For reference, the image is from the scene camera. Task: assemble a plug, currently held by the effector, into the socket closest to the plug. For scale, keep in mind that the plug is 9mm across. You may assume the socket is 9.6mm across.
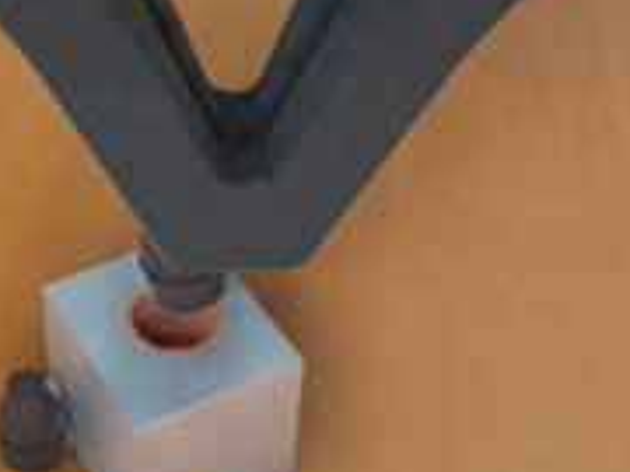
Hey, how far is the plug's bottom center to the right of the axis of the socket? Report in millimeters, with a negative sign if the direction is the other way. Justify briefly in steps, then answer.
Bottom at [189, 290], socket at [174, 316]
Gap along the axis ≈ 4.2 mm
Pushed straight in, it lands at [189, 316]
Its miss has a component of 14.6 px to the right
Scale that way ≈ 9.08 px/mm
Offset = 14.6 / 9.08 = 1.6 mm
=> 1.6
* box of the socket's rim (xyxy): [130, 284, 219, 350]
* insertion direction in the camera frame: [-0.01, 0.74, 0.67]
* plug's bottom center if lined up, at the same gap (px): [174, 290]
